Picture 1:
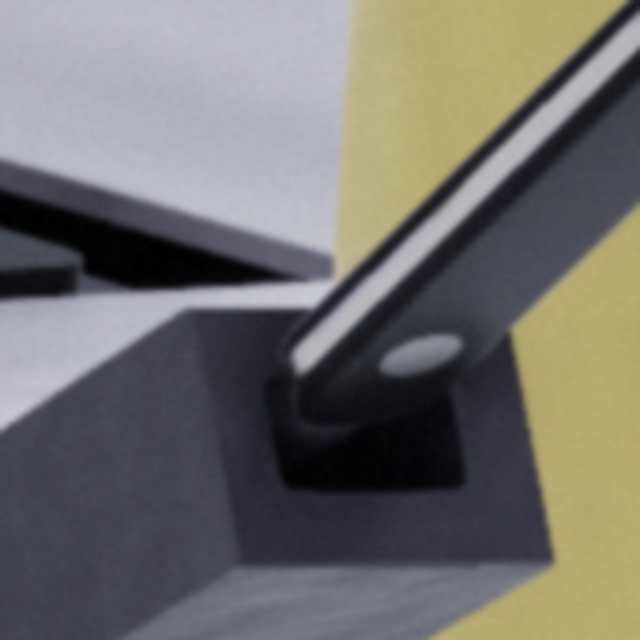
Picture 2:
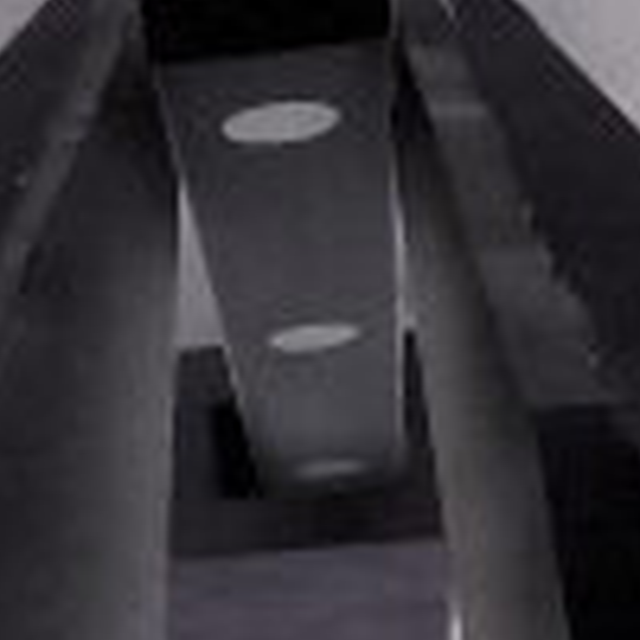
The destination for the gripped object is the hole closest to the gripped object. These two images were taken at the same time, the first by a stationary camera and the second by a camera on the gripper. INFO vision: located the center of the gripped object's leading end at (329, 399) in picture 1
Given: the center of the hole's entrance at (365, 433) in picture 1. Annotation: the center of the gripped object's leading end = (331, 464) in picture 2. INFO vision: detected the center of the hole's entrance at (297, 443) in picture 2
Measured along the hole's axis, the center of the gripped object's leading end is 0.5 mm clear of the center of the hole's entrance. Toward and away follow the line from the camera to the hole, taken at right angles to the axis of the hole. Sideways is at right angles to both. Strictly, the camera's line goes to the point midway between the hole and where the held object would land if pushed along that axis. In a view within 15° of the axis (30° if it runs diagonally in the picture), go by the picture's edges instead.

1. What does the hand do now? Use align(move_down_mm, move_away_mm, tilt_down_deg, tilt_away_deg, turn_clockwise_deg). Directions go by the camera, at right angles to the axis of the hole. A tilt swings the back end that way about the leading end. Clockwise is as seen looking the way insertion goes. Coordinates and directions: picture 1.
align(3.6, 1.6, 8, -4, 2)
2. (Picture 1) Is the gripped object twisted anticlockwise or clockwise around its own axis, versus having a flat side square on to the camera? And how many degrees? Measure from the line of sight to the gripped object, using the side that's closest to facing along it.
33.3° clockwise
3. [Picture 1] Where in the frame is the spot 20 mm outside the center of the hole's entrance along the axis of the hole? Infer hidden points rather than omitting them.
(506, 345)
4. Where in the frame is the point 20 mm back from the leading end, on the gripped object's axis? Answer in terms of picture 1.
(460, 271)
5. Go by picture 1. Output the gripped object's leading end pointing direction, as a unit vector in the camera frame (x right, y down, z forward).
[-0.49, 0.47, 0.73]
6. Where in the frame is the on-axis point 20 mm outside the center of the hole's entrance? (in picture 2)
(286, 358)
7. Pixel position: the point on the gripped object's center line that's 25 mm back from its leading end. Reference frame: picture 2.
(323, 403)
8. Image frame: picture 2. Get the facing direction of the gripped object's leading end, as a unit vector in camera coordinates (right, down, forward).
[0.01, 0.43, 0.90]
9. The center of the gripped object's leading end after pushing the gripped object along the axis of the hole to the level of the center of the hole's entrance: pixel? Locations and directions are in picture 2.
(331, 466)
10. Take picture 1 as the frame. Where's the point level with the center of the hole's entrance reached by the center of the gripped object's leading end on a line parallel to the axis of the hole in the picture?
(325, 401)
